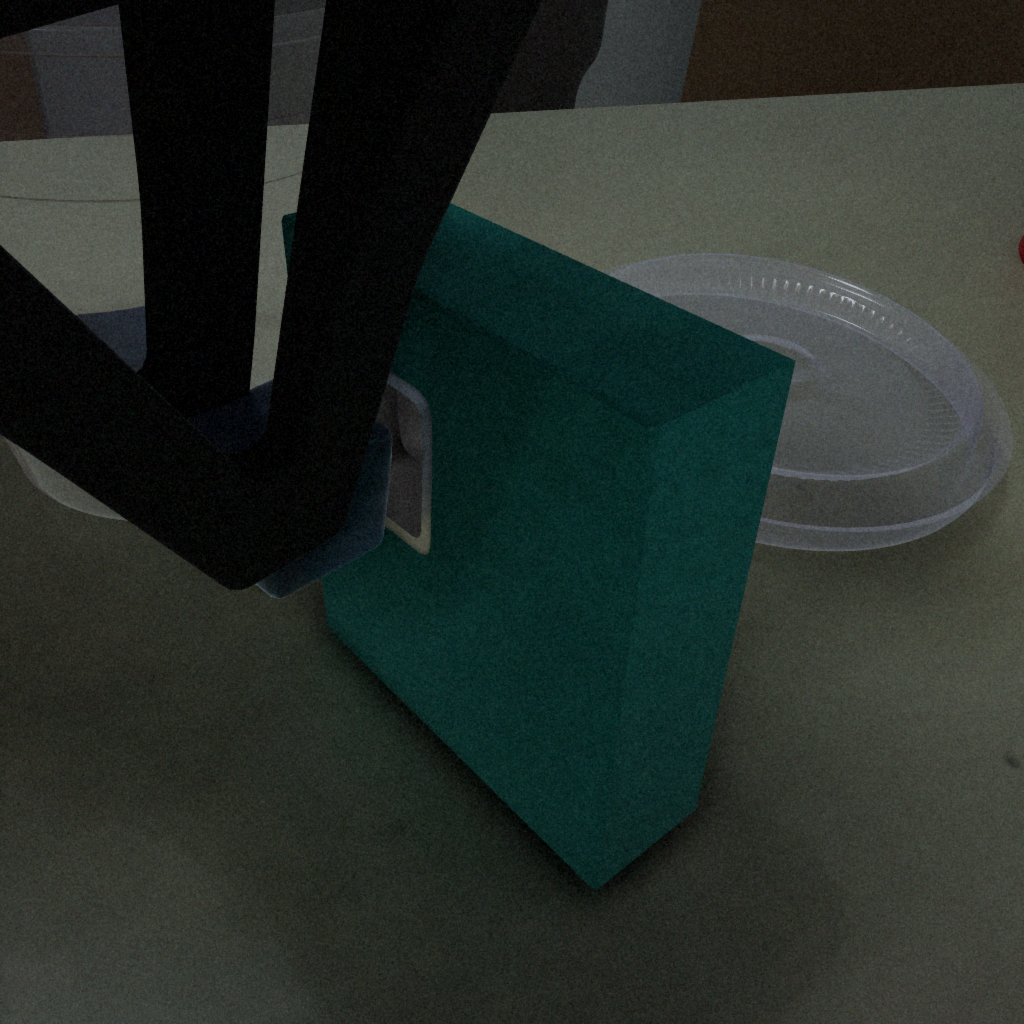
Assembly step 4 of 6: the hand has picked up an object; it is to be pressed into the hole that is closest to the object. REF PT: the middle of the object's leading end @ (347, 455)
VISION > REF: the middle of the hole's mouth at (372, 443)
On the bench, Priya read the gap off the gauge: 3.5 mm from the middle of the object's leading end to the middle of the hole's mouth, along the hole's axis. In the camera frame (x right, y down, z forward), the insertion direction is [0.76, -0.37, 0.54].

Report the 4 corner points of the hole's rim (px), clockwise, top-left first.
(319, 337), (421, 406), (425, 549), (332, 473)
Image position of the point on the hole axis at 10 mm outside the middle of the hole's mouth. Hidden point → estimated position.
(302, 471)
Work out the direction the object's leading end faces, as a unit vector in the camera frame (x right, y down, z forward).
[0.66, -0.41, 0.62]
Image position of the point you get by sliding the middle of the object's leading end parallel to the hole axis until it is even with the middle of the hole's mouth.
(371, 445)
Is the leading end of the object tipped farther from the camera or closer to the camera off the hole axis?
Farther
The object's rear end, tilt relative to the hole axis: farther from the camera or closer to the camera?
Closer
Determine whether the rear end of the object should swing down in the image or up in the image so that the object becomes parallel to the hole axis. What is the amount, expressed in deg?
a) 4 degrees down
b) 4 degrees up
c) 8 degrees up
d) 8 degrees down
b
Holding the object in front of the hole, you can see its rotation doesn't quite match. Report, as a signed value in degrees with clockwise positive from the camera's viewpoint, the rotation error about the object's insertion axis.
+3 degrees
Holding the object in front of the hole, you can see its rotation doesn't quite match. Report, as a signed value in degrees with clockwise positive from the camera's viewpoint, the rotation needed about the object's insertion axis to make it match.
-3 degrees
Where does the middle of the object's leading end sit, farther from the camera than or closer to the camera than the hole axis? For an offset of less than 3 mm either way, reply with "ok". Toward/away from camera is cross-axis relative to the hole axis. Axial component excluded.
ok
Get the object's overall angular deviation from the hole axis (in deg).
8
